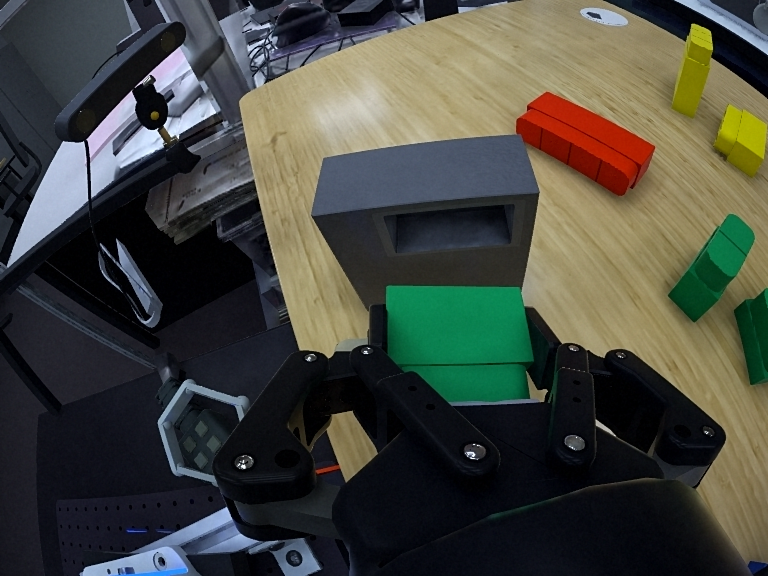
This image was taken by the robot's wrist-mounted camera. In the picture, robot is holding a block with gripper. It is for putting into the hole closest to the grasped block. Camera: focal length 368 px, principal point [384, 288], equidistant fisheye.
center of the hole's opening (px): [451, 230]
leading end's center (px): [450, 304]
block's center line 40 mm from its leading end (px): [457, 382]
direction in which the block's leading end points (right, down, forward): [0.01, -0.83, 0.56]
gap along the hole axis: 37.0 mm
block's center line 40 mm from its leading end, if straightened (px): [453, 384]
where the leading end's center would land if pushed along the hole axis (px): [446, 242]

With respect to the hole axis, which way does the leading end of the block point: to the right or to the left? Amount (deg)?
left, 3°

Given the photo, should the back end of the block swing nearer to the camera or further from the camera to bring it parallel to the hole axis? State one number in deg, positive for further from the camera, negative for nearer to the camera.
4

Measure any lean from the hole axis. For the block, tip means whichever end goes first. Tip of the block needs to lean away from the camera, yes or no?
No

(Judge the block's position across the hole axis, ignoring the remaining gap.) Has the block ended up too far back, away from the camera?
Yes

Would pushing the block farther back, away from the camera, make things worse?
Yes

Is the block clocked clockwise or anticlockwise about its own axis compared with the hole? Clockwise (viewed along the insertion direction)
clockwise

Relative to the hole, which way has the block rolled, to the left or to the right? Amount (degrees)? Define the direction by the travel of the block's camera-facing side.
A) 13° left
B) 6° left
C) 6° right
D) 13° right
D

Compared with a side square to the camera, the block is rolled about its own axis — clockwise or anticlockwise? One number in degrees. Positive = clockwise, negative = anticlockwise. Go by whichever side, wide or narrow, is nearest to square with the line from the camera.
12
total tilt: 5°
